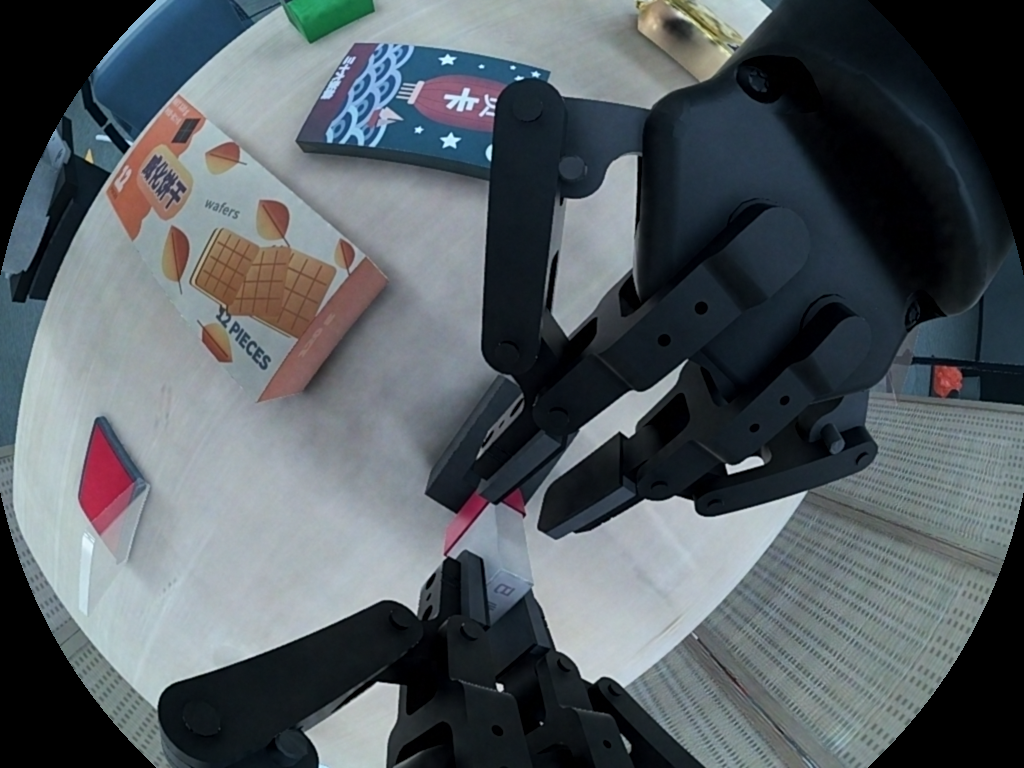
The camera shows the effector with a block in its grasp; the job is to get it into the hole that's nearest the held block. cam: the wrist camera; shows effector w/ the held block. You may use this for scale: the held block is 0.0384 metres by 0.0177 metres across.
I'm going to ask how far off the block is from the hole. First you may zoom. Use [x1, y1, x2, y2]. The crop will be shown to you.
[350, 300, 650, 600]
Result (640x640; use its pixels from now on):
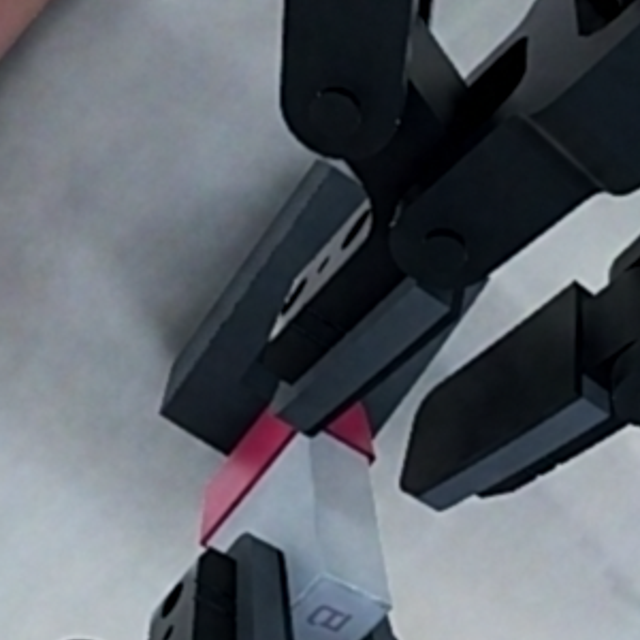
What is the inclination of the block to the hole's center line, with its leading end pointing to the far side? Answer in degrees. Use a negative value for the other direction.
-6
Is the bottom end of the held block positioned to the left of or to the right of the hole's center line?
Left
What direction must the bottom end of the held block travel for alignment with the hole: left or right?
Right
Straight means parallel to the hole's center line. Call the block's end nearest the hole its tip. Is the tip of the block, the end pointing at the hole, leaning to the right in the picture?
Yes
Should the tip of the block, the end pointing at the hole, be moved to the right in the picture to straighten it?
No
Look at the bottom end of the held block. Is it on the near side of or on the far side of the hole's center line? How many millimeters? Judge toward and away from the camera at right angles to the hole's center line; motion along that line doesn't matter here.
23 mm to the far side
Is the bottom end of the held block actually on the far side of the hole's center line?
Yes
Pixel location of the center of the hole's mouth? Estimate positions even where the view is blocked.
(328, 334)
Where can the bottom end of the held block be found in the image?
(282, 449)
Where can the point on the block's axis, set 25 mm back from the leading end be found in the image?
(285, 512)
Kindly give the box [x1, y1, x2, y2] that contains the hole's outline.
[237, 232, 420, 429]
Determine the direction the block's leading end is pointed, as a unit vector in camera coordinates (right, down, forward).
[-0.10, -0.18, 0.98]
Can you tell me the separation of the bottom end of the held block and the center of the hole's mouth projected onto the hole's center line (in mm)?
5
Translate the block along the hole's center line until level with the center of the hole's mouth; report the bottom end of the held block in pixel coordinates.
(281, 440)
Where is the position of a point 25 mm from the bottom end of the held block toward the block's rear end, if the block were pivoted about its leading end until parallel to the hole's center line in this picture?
(289, 499)
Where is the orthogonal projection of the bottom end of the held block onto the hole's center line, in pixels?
(331, 340)
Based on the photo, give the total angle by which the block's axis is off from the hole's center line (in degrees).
7
